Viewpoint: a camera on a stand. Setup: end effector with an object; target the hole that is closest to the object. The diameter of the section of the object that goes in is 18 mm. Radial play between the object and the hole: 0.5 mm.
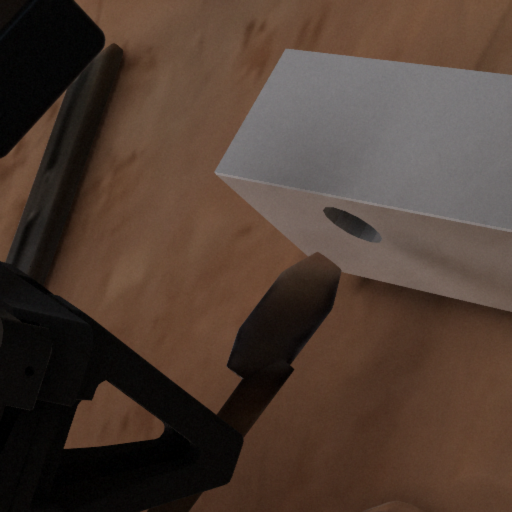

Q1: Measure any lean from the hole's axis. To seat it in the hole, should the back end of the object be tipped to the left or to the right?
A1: right

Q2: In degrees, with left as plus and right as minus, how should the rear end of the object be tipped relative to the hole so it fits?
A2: -7°

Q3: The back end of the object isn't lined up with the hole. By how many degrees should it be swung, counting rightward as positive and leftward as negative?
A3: +7°

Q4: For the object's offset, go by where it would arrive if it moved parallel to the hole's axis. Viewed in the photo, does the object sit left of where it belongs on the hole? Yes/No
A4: Yes

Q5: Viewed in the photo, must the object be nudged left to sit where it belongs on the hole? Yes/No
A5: No

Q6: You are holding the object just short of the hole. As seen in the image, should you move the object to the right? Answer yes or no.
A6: Yes

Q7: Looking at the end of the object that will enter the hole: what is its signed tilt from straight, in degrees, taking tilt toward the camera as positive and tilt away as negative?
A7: 8°

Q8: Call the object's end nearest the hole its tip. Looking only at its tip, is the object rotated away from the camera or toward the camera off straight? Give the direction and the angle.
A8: Toward the camera, 8°
